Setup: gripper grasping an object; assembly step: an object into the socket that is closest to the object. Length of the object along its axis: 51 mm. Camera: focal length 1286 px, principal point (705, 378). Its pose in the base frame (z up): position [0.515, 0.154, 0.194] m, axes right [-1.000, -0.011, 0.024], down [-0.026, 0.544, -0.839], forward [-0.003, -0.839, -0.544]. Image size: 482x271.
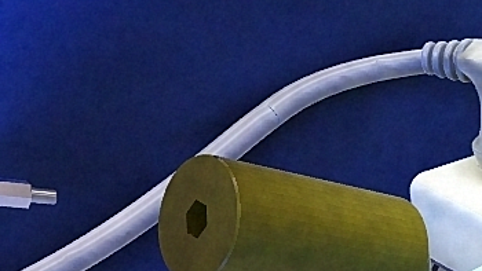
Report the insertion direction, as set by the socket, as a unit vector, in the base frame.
[-0.56, -0.67, -0.48]
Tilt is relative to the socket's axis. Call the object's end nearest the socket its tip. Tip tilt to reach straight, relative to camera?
10° away from the camera.
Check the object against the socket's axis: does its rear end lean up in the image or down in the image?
down
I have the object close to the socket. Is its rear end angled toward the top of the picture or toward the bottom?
Bottom
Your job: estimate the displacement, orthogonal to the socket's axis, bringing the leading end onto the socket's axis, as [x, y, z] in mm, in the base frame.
[3.6, -2.8, -0.3]
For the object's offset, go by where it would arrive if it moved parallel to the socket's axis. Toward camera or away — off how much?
4.6 mm toward the camera.
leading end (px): (55, 197)
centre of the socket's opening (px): (196, 219)
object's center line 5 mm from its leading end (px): (27, 194)
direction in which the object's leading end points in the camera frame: [0.70, 0.00, 0.72]
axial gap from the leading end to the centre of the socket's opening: 34.3 mm
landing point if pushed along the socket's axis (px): (208, 224)
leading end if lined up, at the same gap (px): (43, 191)
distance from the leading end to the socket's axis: 4.6 mm
